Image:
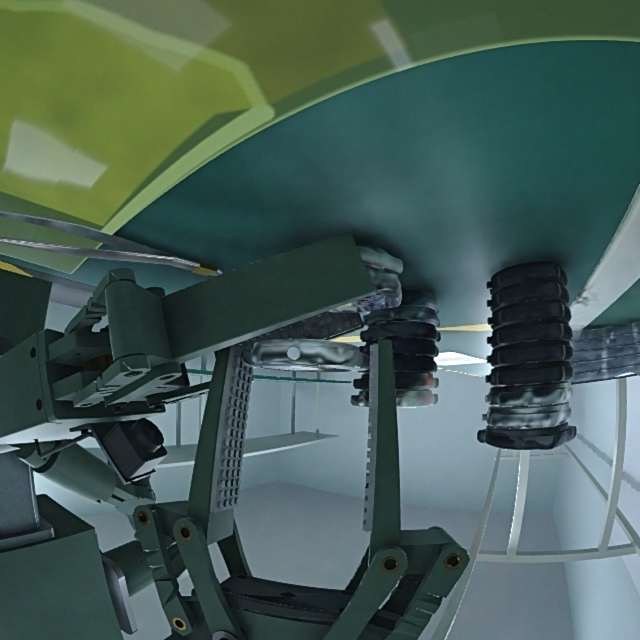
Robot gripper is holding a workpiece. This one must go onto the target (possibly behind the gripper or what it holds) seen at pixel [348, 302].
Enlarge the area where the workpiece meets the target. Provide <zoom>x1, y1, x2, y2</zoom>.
<zoom>60, 120, 440, 500</zoom>
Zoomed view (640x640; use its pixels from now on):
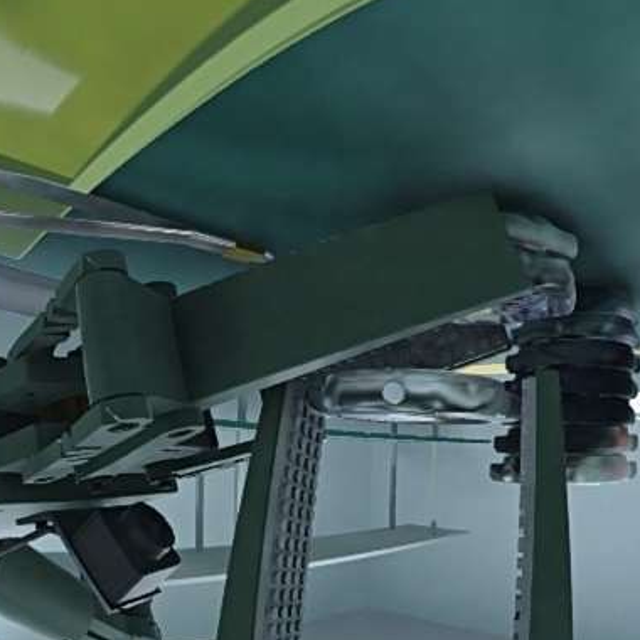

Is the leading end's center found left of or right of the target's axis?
Left

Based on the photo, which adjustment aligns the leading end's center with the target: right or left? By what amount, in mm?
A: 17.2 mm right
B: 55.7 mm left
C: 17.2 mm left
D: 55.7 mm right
A

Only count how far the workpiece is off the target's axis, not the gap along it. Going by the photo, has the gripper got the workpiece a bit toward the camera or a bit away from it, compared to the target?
A bit toward the camera, 6.6 mm.

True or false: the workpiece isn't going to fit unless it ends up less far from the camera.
False
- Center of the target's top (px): (485, 307)
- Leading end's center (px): (415, 381)
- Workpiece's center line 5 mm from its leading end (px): (414, 401)
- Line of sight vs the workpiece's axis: 83°
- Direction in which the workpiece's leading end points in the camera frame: [0.03, -0.98, 0.21]
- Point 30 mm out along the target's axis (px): (484, 423)
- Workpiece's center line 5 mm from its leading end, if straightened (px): (415, 401)
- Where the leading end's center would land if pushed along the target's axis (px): (418, 299)
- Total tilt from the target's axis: 1°
